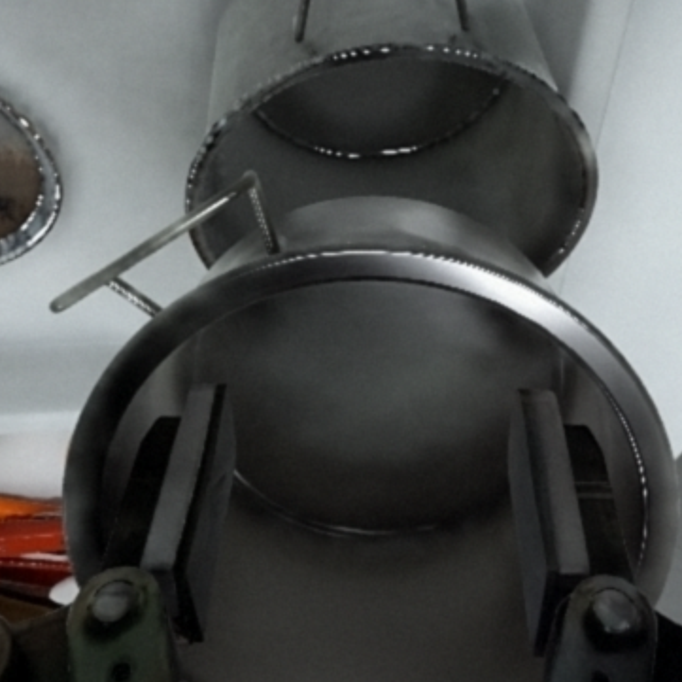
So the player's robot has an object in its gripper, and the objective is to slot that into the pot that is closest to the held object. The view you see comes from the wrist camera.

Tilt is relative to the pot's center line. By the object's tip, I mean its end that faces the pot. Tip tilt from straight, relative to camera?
25° away from the camera.
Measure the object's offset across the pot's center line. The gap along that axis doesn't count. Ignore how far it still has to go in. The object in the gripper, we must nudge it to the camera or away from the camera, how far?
To the camera, 13.3 mm.
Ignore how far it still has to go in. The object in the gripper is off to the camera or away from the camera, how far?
Away from the camera, 13.3 mm.
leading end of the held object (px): [375, 378]
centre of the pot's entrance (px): [396, 215]
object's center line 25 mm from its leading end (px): [372, 453]
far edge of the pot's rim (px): [405, 331]
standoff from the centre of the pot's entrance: 33.8 mm
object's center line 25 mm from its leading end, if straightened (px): [384, 492]
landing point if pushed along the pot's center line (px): [364, 256]
